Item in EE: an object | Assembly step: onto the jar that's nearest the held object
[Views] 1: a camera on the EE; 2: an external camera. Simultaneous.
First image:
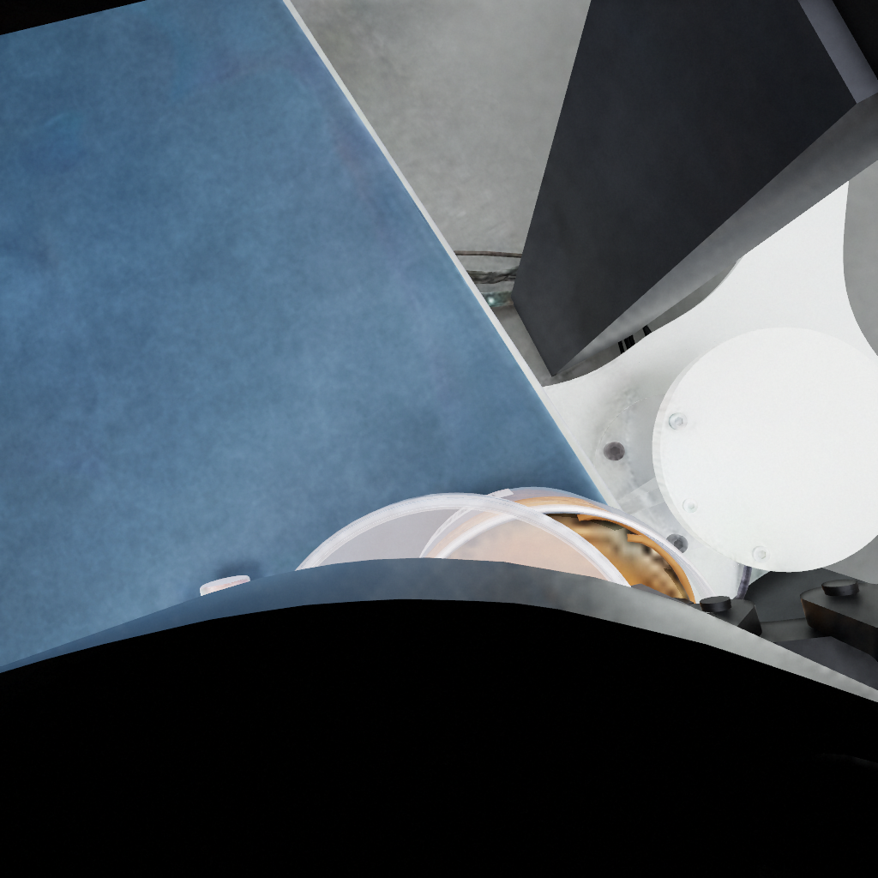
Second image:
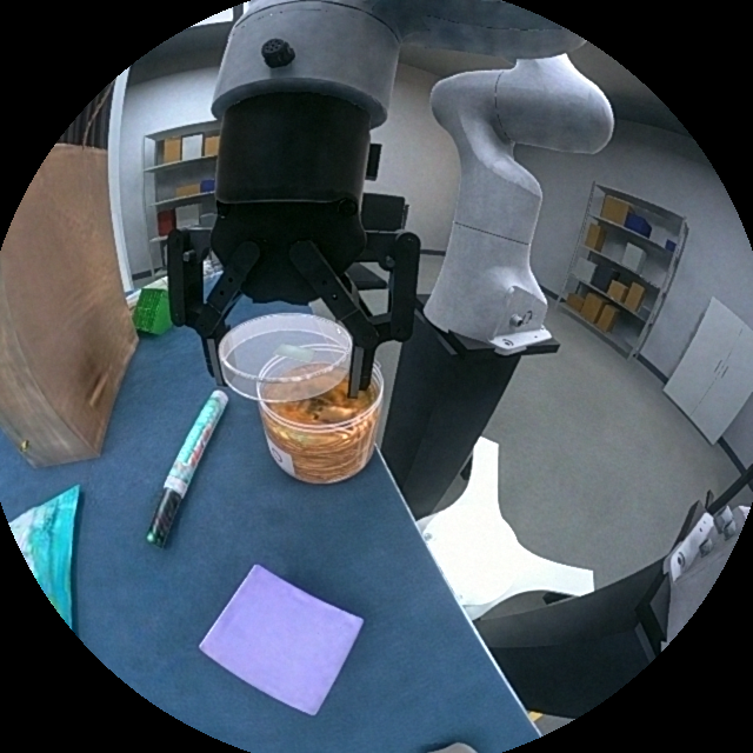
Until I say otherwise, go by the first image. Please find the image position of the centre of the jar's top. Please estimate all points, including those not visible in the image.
[562, 683]

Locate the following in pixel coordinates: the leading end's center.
[456, 685]

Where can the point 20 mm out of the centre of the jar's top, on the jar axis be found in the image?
[579, 724]

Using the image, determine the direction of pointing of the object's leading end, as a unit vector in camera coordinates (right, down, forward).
[0.04, 0.08, 1.00]

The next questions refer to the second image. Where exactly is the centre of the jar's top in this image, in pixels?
[319, 377]

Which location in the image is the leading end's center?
[285, 359]

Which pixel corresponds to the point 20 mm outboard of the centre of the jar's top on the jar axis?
[319, 351]

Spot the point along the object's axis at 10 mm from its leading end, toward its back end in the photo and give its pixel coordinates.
[285, 345]

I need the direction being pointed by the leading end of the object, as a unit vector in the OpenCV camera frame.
[-0.13, 0.81, 0.58]

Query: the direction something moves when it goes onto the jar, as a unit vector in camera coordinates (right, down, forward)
[-0.11, 0.78, 0.62]

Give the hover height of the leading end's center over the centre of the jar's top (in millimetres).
7 mm

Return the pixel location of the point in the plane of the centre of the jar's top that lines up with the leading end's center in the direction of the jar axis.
[286, 368]

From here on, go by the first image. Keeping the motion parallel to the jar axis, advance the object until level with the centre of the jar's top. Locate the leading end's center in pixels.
[457, 673]

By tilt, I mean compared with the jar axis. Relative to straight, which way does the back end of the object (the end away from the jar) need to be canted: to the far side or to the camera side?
Far side

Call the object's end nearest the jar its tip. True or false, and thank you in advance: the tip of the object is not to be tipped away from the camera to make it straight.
True

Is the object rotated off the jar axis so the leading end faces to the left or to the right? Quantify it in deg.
Left, 1°

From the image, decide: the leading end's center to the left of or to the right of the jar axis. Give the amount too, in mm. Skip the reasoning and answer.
Left, 23 mm

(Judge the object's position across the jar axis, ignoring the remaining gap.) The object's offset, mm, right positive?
-23 mm

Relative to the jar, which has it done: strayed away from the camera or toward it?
toward
